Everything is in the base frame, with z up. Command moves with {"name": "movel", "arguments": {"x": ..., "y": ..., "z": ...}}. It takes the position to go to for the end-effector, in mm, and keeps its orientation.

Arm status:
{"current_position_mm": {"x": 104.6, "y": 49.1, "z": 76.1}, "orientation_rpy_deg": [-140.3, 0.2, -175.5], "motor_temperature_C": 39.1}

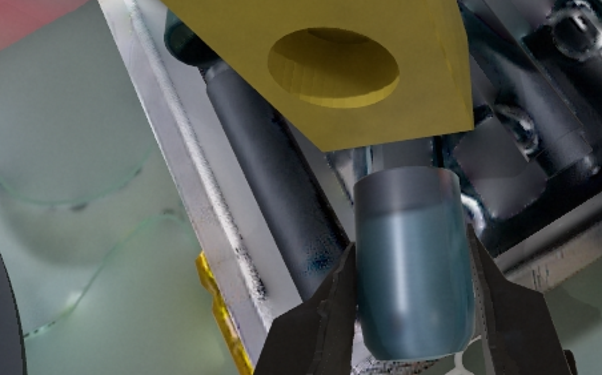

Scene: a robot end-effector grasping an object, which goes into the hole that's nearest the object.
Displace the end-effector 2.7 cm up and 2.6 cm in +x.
{"name": "movel", "arguments": {"x": 130.6, "y": 49.1, "z": 103.1}}
